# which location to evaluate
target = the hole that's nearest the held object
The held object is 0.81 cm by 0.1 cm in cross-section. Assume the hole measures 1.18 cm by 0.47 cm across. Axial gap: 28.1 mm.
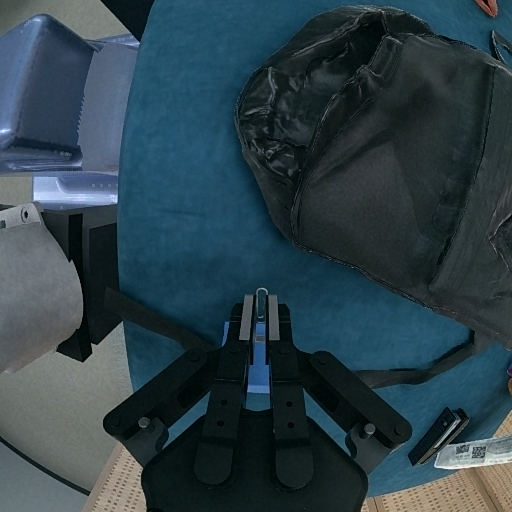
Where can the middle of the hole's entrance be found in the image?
(263, 338)
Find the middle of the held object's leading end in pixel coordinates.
(260, 323)
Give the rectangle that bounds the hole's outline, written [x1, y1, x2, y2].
[255, 335, 270, 342]
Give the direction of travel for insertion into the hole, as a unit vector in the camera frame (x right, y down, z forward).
[-0.01, 0.69, 0.72]
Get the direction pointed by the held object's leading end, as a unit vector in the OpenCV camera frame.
[0.01, 0.85, 0.52]
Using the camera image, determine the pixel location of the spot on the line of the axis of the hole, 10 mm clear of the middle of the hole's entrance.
(263, 333)
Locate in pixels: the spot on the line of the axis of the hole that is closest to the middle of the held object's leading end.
(264, 320)
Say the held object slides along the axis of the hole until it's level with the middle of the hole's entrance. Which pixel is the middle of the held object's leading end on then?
(260, 340)
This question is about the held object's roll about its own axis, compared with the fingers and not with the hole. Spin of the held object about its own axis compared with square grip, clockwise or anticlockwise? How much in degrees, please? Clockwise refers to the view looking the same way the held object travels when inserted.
0°
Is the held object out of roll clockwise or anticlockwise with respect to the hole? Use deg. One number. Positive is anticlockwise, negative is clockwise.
+1
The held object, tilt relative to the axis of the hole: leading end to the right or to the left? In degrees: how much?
Right, 2°
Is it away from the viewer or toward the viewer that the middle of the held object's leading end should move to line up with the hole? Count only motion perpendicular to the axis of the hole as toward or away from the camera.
Away
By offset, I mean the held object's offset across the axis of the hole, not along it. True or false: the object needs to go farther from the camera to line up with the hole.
True
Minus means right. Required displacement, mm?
-2.2 mm
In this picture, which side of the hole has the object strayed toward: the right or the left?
It has strayed toward the left.
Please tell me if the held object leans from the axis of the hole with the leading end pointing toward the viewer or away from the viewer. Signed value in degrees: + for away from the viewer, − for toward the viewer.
-14
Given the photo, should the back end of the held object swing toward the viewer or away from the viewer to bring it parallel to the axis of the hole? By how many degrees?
Toward, 14°
